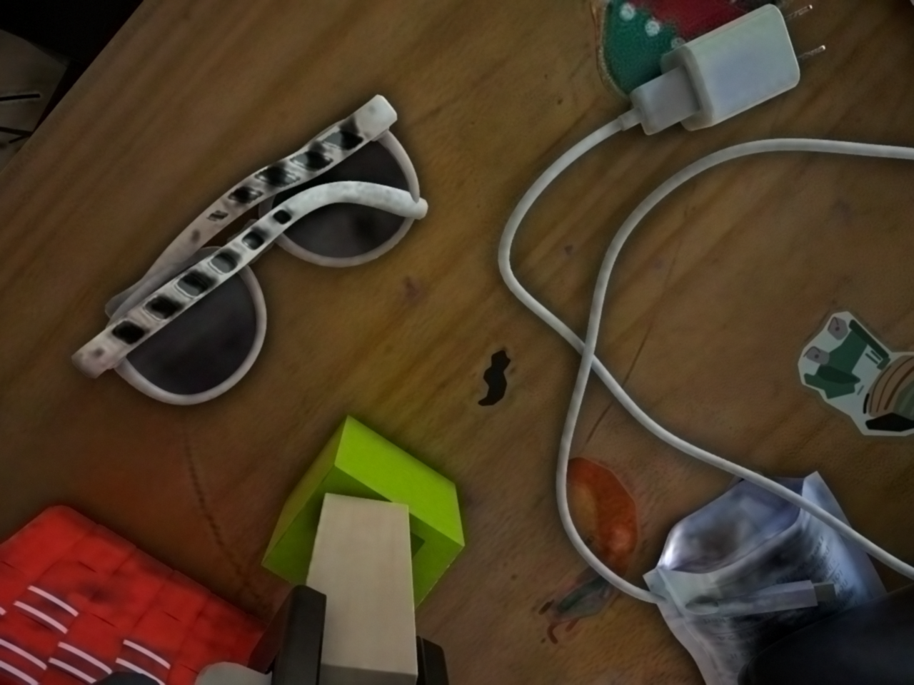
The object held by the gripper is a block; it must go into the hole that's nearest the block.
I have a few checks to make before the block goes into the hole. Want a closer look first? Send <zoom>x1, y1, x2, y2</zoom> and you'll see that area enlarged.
<zoom>200, 345, 540, 685</zoom>
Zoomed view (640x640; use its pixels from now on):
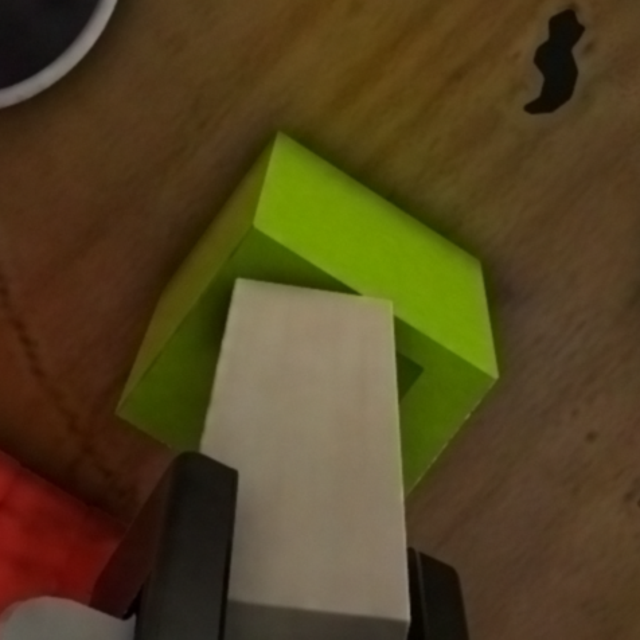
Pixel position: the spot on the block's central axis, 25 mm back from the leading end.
[300, 410]
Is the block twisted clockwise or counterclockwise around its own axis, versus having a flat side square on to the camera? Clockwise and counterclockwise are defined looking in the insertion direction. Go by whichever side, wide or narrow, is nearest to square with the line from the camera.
clockwise
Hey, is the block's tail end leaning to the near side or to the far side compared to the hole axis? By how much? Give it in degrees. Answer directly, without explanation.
0°
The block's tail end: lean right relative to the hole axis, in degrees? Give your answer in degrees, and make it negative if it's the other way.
1
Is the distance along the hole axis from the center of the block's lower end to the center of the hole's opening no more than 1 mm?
yes
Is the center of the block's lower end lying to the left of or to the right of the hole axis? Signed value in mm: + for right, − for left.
-4.2
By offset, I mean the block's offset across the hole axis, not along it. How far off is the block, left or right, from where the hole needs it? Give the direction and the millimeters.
4.2 mm left
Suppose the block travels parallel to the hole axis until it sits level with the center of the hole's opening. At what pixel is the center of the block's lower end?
[307, 326]
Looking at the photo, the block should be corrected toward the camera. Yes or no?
No
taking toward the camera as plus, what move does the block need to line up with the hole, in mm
-6.0 mm
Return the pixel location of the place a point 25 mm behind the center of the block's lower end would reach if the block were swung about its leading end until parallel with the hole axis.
[296, 411]
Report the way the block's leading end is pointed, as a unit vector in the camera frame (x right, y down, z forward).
[-0.09, -0.21, 0.97]
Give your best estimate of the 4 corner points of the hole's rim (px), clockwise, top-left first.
[288, 283], [425, 368], [370, 440], [233, 357]
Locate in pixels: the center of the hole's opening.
[330, 362]
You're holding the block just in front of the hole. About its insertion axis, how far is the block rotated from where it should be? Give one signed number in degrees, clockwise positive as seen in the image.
-24°
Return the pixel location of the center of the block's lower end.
[307, 327]
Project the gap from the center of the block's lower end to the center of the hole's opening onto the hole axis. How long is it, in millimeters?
0.5 mm
